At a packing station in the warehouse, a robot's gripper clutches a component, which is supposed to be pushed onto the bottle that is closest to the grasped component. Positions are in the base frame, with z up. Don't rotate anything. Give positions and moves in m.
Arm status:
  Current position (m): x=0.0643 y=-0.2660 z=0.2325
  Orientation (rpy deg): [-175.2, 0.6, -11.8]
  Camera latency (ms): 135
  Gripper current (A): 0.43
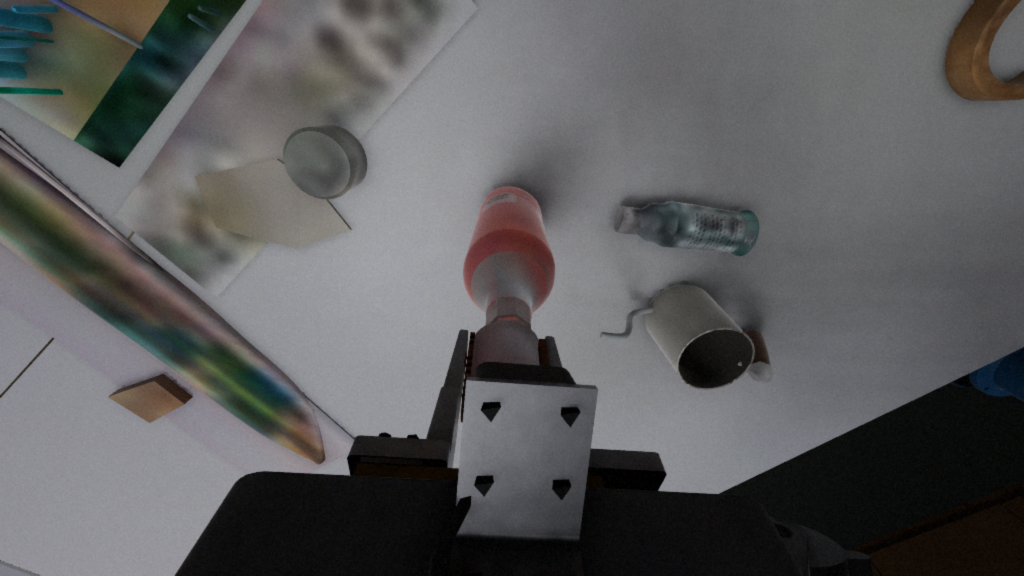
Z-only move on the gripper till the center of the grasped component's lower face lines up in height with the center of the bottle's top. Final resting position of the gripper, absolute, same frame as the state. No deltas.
x=0.0643 y=-0.2660 z=0.2172

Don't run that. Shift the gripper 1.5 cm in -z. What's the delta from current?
x=0.0000 y=0.0000 z=-0.0150

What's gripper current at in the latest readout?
0.43 A
